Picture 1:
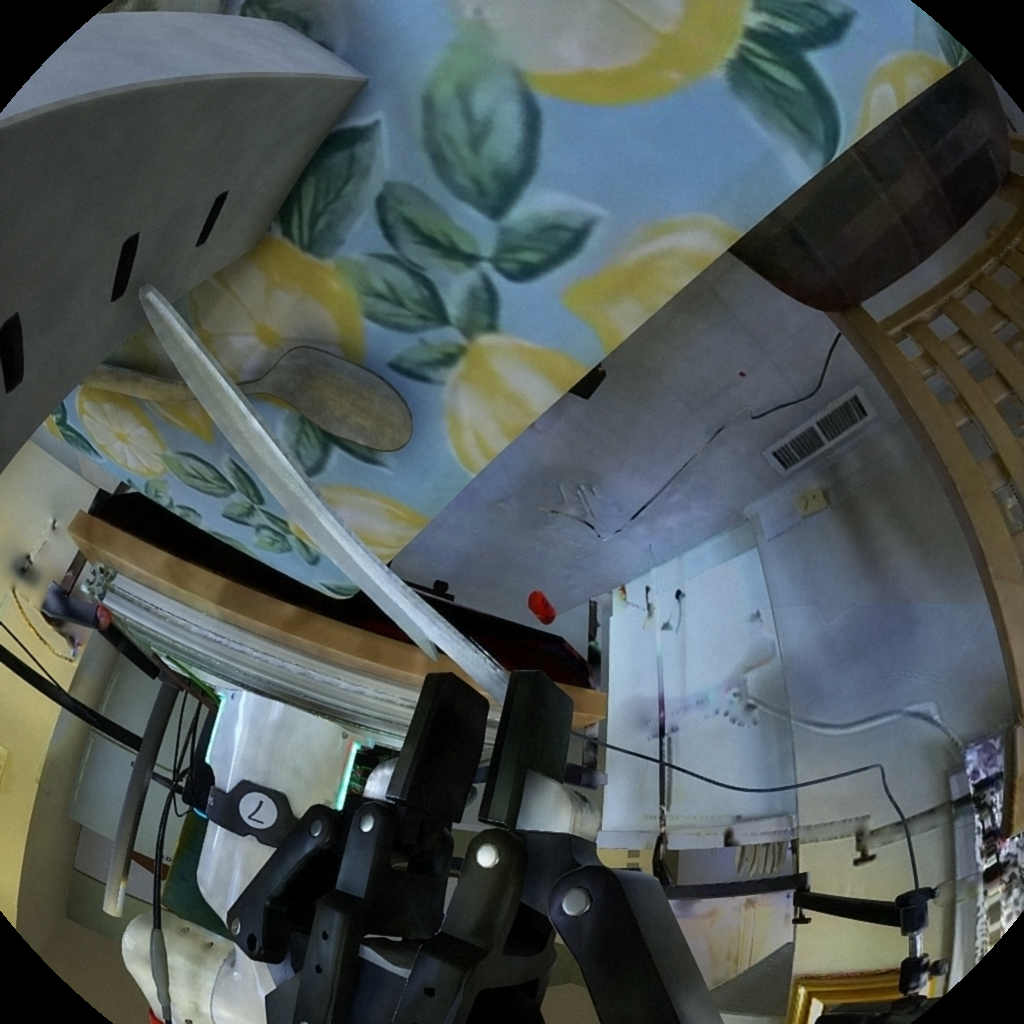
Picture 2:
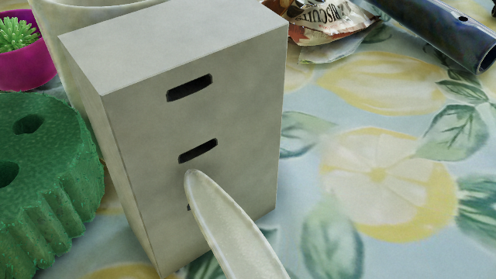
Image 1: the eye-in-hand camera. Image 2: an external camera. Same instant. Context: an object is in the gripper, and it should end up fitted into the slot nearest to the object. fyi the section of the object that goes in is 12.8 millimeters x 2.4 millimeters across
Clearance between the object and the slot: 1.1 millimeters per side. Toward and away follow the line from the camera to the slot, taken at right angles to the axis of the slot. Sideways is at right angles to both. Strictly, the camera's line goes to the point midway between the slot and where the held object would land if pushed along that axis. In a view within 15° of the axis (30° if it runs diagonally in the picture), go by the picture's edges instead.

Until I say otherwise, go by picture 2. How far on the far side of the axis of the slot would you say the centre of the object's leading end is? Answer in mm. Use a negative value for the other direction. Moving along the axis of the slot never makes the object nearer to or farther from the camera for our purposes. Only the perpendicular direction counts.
1.8

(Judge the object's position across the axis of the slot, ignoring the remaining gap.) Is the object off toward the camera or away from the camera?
away from the camera

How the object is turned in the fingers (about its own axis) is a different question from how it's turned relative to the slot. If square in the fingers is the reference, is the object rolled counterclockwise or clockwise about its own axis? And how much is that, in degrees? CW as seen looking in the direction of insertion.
Counterclockwise, 9°

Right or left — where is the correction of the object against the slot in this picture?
Right

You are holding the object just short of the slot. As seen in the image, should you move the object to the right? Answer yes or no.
Yes

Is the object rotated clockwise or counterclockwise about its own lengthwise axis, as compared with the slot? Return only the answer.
Counterclockwise

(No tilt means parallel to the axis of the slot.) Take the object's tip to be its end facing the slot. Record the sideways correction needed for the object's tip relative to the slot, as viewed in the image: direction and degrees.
Left, 4°

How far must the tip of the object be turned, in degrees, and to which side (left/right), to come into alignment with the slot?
4 degrees, left

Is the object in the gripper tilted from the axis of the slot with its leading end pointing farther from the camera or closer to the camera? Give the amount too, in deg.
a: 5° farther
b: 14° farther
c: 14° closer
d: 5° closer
b

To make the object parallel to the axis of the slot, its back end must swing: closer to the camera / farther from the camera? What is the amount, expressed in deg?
Farther, 14°
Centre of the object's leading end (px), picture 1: [141, 287]
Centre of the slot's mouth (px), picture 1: [124, 268]
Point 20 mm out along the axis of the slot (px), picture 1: [193, 321]
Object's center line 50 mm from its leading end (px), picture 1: [281, 469]
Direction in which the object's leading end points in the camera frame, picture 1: [-0.55, -0.72, -0.43]
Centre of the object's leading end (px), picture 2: [188, 170]
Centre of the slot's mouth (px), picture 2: [198, 151]
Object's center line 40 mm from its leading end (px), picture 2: [236, 246]
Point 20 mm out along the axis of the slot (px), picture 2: [229, 187]
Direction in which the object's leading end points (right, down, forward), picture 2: [-0.44, -0.48, 0.76]
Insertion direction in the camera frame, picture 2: [-0.58, -0.58, 0.58]
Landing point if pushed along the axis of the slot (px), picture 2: [185, 165]
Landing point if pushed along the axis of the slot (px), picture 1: [133, 281]

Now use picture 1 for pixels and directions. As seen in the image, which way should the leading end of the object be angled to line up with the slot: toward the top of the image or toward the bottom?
bottom

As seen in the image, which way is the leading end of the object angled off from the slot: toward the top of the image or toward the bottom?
top
